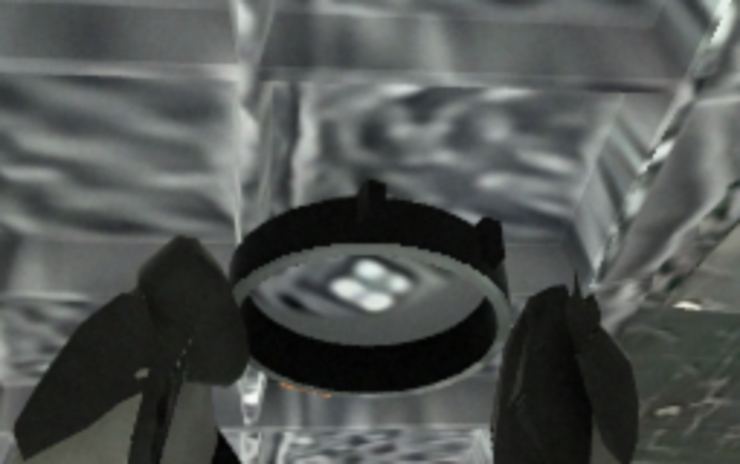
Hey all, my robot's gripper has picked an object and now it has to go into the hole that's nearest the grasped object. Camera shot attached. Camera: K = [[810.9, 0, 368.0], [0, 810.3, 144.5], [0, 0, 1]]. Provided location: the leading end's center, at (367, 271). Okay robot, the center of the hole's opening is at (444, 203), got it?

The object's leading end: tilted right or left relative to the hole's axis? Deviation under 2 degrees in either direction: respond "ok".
Right
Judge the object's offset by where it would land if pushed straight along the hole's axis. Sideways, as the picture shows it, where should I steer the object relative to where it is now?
Further right
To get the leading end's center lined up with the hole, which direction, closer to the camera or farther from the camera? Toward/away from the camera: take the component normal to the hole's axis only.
Closer
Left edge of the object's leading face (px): (242, 278)
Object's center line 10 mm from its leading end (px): (366, 321)
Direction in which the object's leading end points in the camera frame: [0.01, -0.72, 0.69]
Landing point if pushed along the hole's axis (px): (363, 222)
